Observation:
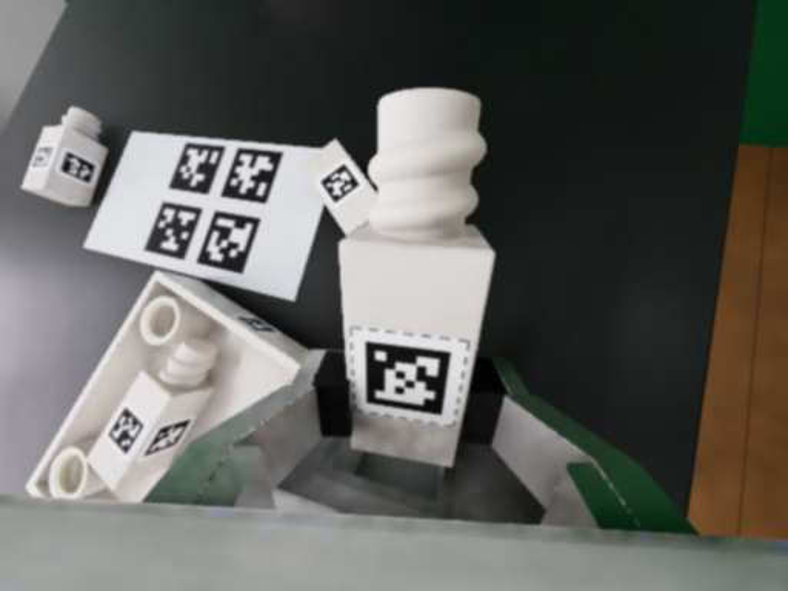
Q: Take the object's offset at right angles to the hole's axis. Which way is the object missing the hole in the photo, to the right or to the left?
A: It's missing it to the right.
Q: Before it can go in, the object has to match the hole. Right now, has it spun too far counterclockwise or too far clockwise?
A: counterclockwise
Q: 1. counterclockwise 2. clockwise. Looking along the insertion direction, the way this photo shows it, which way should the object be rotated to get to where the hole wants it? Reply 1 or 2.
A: 2
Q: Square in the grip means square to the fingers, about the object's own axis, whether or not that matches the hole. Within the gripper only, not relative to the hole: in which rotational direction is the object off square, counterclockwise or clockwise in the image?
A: Clockwise
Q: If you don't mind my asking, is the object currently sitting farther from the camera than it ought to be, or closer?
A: farther
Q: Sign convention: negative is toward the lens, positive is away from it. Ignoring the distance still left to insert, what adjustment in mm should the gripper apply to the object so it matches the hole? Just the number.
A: -3.2
